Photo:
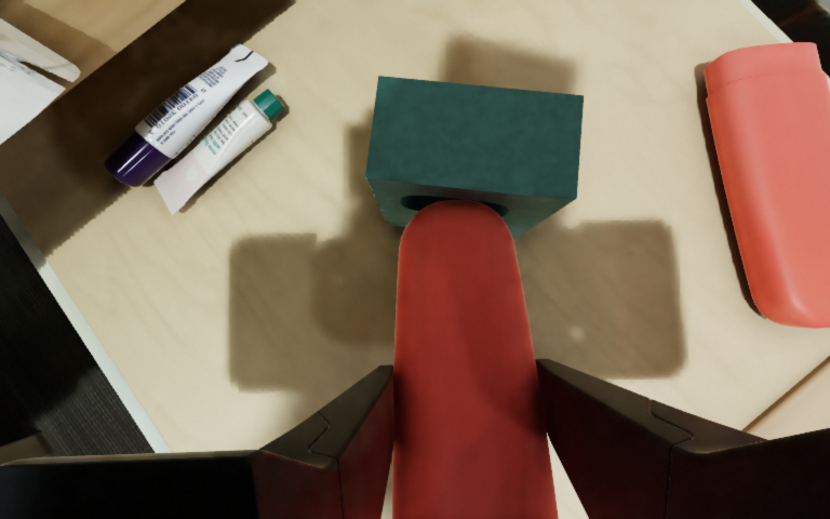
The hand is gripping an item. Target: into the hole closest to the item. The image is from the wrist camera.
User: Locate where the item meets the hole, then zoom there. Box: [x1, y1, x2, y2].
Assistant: [170, 19, 670, 519]
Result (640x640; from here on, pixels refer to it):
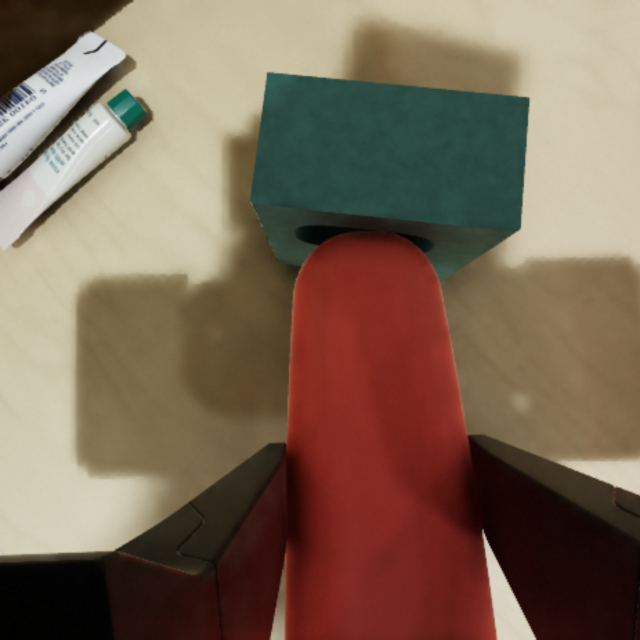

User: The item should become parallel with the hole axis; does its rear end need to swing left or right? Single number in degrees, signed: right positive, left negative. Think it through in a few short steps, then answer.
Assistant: Leading end at (362, 237)
50 mm back along its center line: (376, 450)
If it were straight, that would be at (339, 445)
The difference has a component of 35.7 px right
At about 4.44 px/mm, that's 35.7 / 4.44 = 8.0 mm
Its rear end leans asin(8.0 / 50) = 9° that way, so its leading end points left
Answer: -9

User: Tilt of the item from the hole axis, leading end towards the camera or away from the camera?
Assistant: Away

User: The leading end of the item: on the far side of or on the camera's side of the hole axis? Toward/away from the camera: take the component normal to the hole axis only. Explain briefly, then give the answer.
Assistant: Leading end at (362, 237), hole at (363, 241)
Gap along the axis ≈ 1.1 mm
Pushed straight in, it lands at (362, 233)
Its miss has a component of 7.9 px towards the camera
Scale that way ≈ 1.05 px/mm
Offset = 7.9 / 1.05 = 7.5 mm
Answer: Camera's side
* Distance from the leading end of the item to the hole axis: 7.5 mm
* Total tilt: 11 degrees
